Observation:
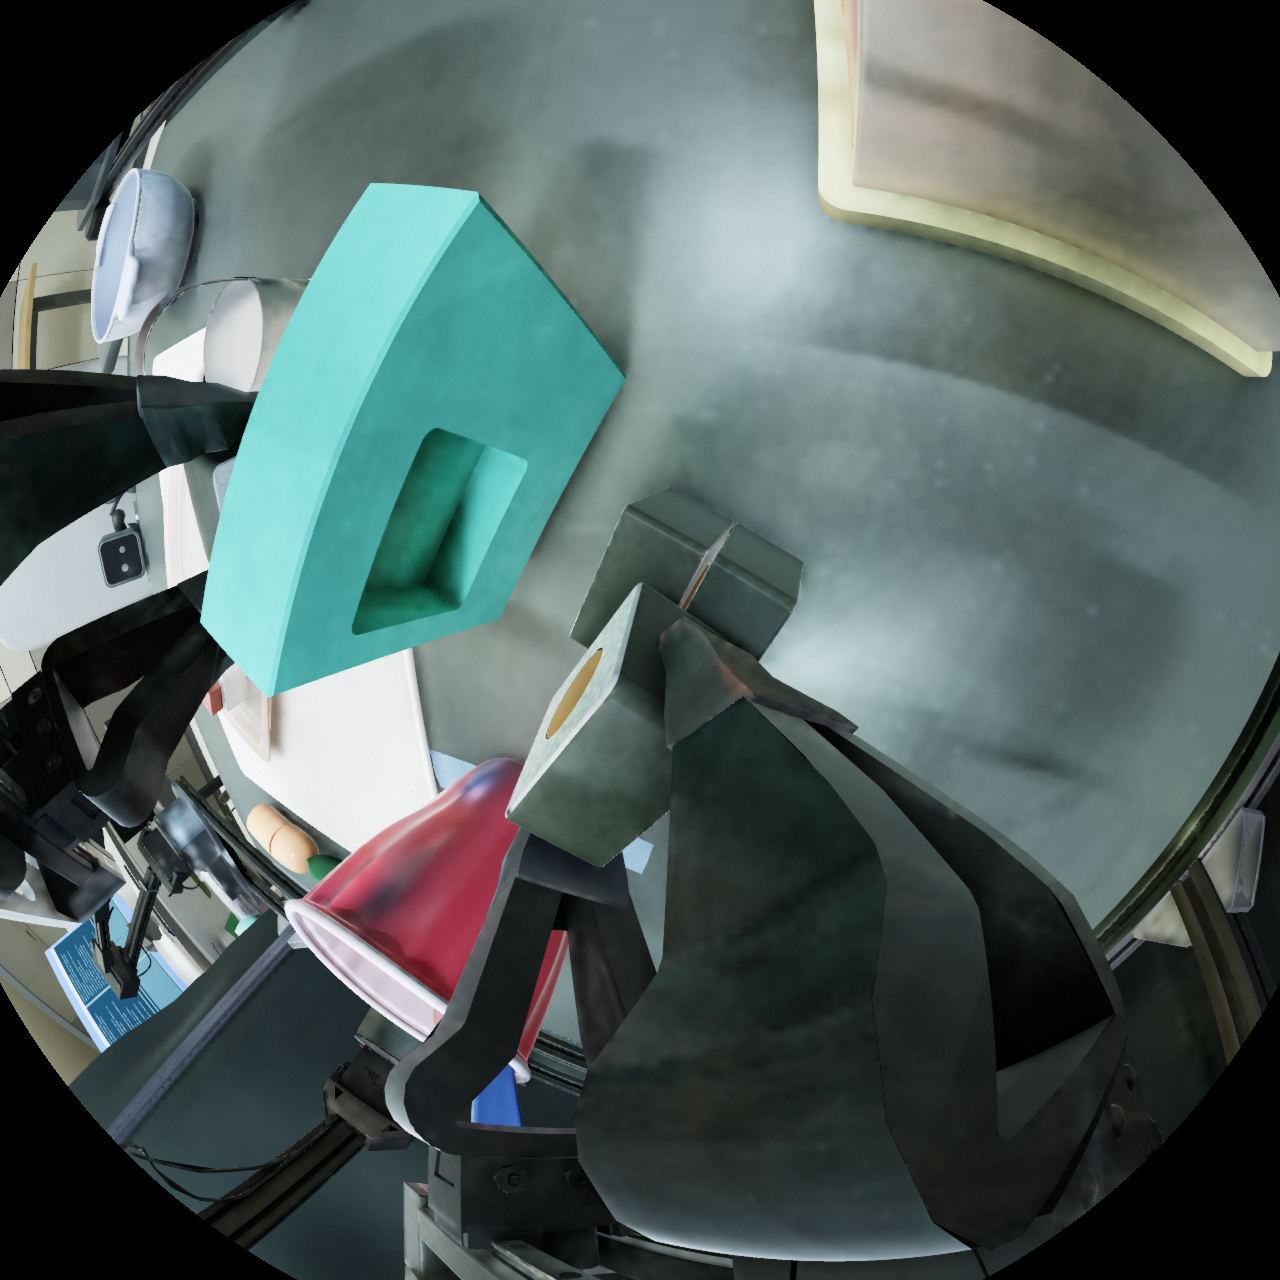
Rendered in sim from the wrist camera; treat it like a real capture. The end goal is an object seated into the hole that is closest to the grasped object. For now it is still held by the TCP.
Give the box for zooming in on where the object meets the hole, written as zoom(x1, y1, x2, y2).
zoom(210, 370, 870, 1030)
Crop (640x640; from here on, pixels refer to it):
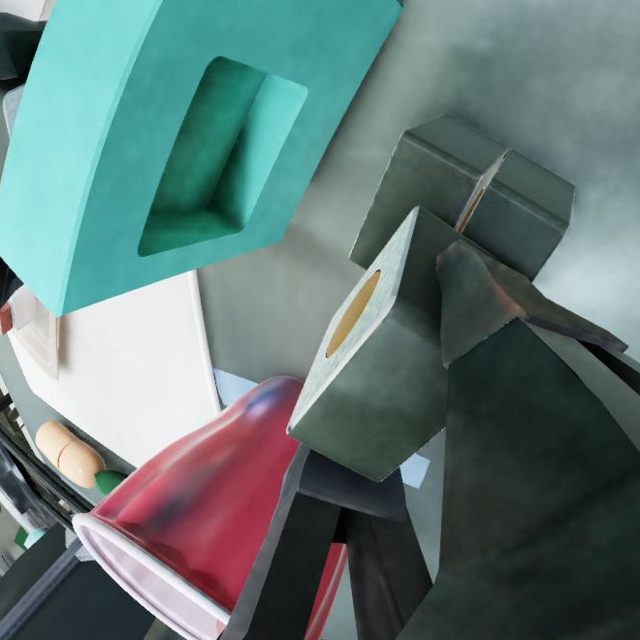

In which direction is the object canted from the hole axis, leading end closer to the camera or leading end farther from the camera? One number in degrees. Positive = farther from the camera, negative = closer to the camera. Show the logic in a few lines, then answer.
If it were straight, the object would be seen about 82° from end-on
It's seen about 96° from end-on
Its tail end leans 96 - 82 = 14° farther from the camera, so its leading end points closer to the camera
Answer: -14

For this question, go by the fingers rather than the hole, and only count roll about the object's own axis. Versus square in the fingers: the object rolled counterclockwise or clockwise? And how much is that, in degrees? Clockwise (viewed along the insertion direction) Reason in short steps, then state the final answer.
Across its leading end, its midline runs from [306, 368] to [403, 237]
Square in the fingers, that would run from [307, 367] to [403, 238]
So it's rolled about 1° clockwise
Answer: 1 deg clockwise

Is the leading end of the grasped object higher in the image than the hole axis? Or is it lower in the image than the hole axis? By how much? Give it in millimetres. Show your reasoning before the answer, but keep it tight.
Leading end at [349, 310], hole at [229, 161]
Gap along the axis ≈ 37.8 mm
Pushed straight in, it lands at [196, 209]
Its miss has a component of 58.2 px down in the image
Scale that way ≈ 4.91 px/mm
Offset = 58.2 / 4.91 = 11.9 mm
Answer: 11.9 mm lower

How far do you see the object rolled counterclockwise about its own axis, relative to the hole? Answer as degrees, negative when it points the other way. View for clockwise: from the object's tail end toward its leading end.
12
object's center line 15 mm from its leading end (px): [416, 352]
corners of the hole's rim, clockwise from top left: [213, 53], [311, 87], [243, 231], [133, 259]
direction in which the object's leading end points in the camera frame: [-0.82, -0.55, -0.16]
